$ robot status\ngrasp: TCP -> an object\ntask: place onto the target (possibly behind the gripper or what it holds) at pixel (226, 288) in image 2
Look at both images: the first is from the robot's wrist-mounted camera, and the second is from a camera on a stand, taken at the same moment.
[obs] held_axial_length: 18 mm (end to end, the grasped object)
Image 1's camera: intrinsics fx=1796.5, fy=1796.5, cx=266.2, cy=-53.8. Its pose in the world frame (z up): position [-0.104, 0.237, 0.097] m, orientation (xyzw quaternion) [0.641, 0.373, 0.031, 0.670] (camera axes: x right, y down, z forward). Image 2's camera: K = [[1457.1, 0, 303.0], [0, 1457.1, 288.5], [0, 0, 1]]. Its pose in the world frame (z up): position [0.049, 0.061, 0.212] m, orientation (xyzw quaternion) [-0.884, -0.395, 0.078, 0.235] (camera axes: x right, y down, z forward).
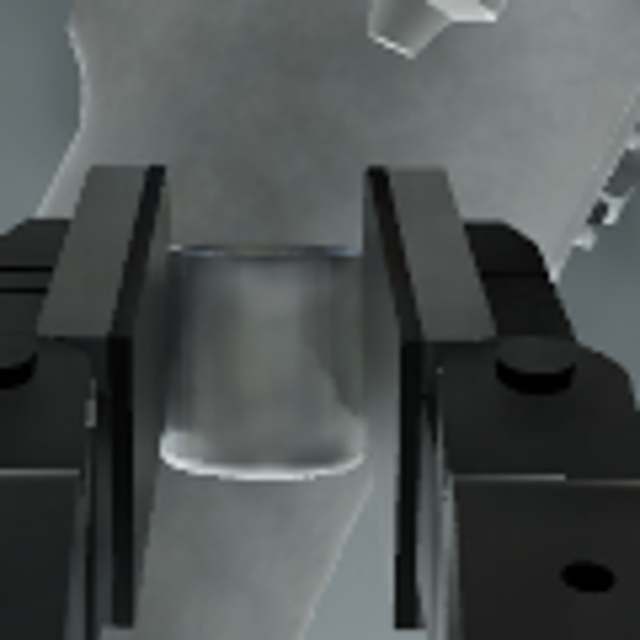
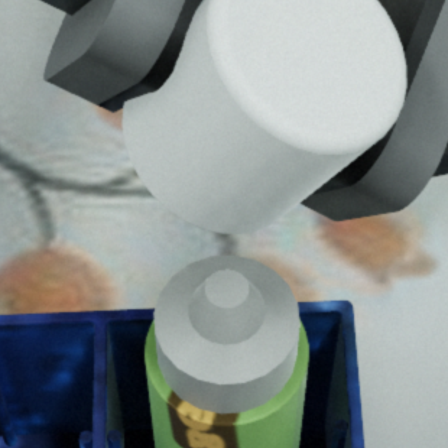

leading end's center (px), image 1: [264, 248]
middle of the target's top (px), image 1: [390, 44]
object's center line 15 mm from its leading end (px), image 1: [263, 422]
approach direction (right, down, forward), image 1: [0.46, -0.88, 0.10]
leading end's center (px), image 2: [214, 141]
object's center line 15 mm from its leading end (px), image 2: [296, 63]
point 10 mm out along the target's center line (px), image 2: [227, 237]
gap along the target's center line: 21.4 mm
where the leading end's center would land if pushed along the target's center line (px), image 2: [216, 261]
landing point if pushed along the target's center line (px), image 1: [374, 33]
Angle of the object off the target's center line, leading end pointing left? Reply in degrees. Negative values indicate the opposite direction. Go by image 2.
+26
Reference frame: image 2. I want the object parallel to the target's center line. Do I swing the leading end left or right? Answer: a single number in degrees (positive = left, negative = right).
-26
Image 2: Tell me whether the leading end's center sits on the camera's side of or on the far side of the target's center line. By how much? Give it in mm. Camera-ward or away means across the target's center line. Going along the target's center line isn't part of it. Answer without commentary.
far side, 3.1 mm
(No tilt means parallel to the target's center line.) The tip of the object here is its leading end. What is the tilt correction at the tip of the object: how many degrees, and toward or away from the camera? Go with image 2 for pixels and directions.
7° toward the camera
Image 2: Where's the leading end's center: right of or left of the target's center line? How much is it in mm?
left, 1.1 mm
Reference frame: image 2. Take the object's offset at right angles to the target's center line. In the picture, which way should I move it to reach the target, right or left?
right
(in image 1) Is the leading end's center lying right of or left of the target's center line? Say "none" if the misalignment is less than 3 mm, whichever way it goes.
none
